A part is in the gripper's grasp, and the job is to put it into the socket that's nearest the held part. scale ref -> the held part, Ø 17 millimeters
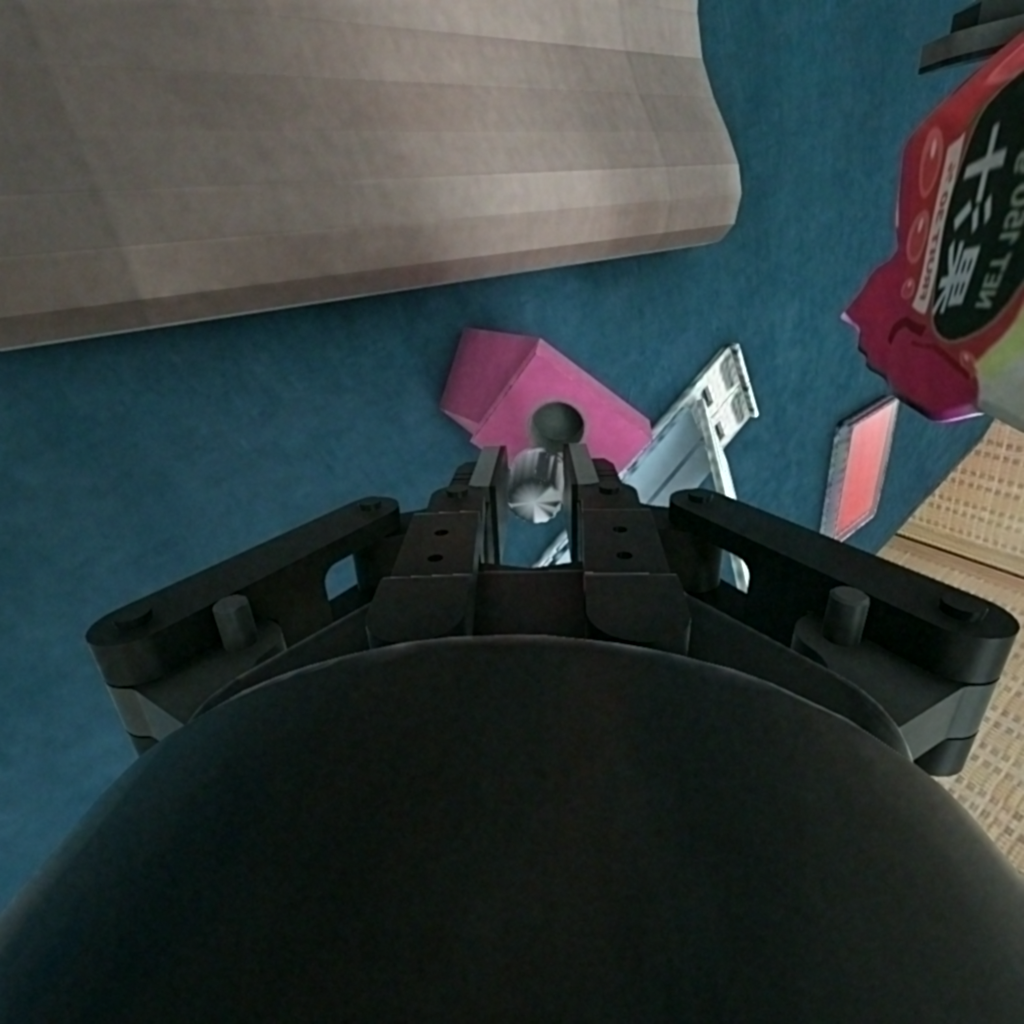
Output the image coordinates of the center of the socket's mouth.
(556, 428)
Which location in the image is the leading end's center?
(538, 470)
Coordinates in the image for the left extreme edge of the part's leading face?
(511, 466)
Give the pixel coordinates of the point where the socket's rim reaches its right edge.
(583, 432)
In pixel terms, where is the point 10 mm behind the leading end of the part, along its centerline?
(536, 487)
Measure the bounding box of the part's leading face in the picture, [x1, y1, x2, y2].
[511, 446, 566, 494]
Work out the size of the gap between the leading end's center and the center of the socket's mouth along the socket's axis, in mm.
28.2
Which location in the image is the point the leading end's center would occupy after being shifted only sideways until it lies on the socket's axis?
(550, 465)
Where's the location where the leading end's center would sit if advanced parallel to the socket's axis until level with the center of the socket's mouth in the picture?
(546, 433)
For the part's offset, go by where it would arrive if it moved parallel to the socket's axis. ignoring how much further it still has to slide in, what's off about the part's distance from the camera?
it's too far
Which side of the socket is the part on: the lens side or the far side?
the far side
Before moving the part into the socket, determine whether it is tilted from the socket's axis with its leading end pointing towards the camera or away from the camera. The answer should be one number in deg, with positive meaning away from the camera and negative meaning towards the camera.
-1
